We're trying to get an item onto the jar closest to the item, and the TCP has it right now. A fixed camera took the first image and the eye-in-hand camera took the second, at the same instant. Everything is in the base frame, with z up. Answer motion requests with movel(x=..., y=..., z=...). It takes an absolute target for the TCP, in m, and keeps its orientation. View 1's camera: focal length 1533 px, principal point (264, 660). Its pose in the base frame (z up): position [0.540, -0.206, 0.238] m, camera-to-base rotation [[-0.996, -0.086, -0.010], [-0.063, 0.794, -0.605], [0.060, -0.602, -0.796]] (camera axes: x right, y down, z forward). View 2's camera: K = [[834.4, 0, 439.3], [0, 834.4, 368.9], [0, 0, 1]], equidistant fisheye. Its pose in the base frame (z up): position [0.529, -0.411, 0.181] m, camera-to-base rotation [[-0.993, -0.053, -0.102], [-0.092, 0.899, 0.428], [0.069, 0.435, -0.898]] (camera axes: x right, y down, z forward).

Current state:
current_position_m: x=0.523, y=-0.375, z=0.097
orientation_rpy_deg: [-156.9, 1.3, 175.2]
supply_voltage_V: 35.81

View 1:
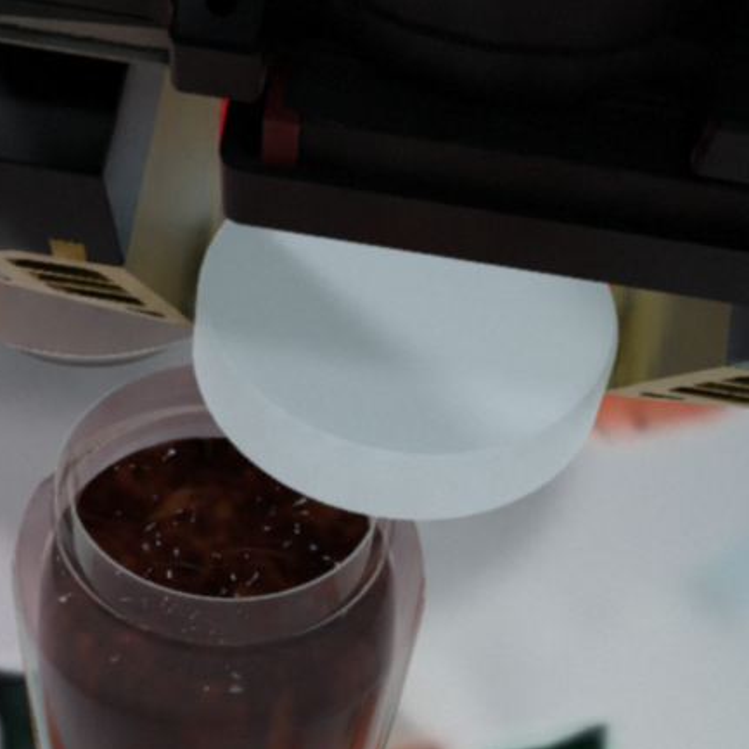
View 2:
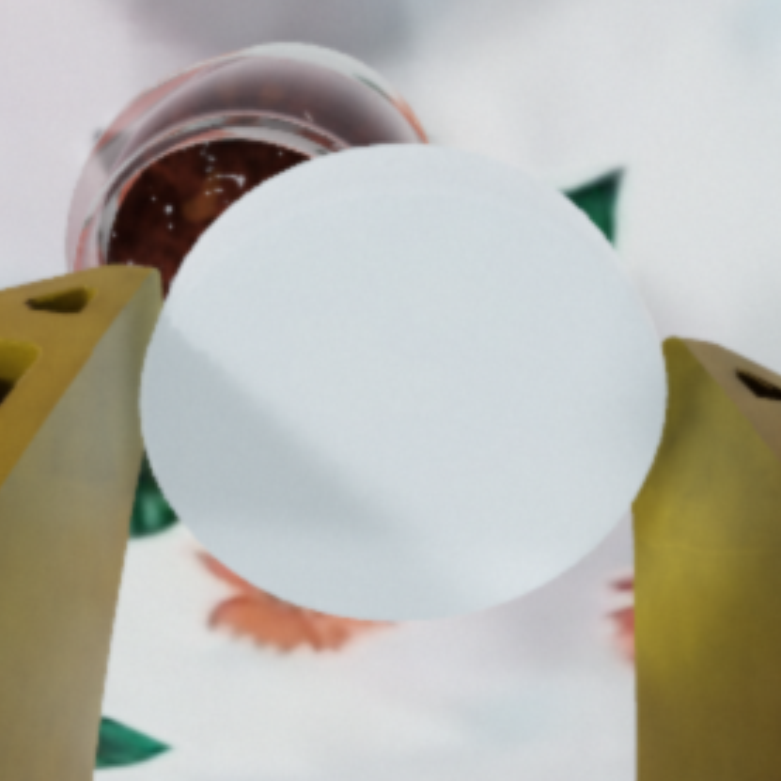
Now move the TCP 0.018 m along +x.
movel(x=0.541, y=-0.375, z=0.097)

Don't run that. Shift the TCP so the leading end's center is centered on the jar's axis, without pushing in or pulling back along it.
movel(x=0.546, y=-0.374, z=0.097)

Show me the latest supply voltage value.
35.81 V
